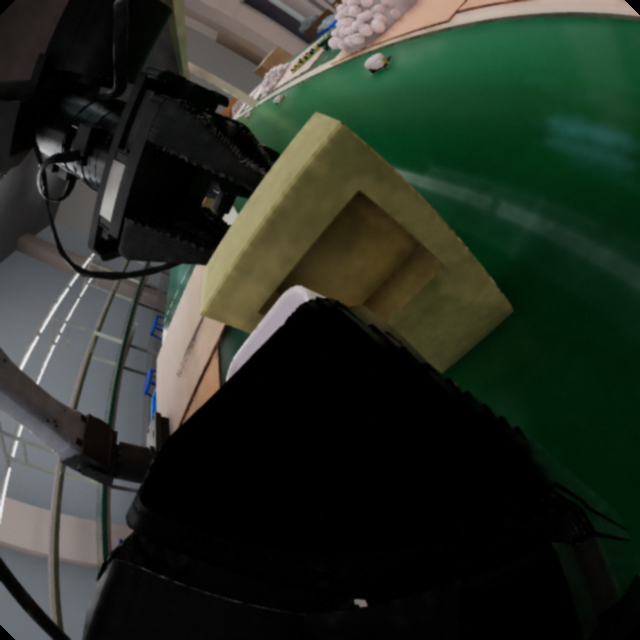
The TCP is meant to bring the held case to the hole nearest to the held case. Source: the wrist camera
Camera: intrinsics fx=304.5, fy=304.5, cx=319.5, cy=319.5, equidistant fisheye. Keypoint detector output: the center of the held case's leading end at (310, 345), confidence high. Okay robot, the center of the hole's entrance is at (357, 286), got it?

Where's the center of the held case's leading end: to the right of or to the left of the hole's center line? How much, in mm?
left, 21.2 mm
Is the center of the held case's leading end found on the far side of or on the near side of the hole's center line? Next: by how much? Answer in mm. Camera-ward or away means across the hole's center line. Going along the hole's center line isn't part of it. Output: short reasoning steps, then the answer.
Leading end at (310, 345), hole at (357, 286)
Gap along the axis ≈ 3.9 mm
Pushed straight in, it lands at (307, 337)
Its miss has a component of 28.5 px to the far side
Scale that way ≈ 2.14 px/mm
Offset = 28.5 / 2.14 = 13.3 mm
Answer: far side, 13.3 mm
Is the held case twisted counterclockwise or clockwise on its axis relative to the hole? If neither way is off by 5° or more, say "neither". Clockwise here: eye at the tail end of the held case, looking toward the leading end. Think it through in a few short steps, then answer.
Across its leading end, its midline runs from (281, 376) to (345, 309)
Matched to the hole, that would run from (280, 376) to (345, 309)
So it's rolled about 0°
Answer: neither
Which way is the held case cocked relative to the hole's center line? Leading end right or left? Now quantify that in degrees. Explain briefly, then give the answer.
Leading end at (310, 345)
10 mm back along its center line: (317, 369)
If it were straight, that would be at (317, 369)
The difference has a component of 0.2 px right
At about 3.17 px/mm, that's 0.2 / 3.17 = 0.1 mm
Its tail end leans asin(0.1 / 10) = 1° that way, so its leading end points left
Answer: left, 1°
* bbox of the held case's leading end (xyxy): [229, 283, 386, 387]
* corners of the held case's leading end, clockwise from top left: (290, 283), (386, 329), (324, 387), (229, 361)
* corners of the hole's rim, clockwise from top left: (358, 189), (445, 265), (355, 351), (257, 312)
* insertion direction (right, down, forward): [-0.24, -0.68, 0.69]
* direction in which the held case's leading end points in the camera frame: [-0.24, -0.68, 0.69]
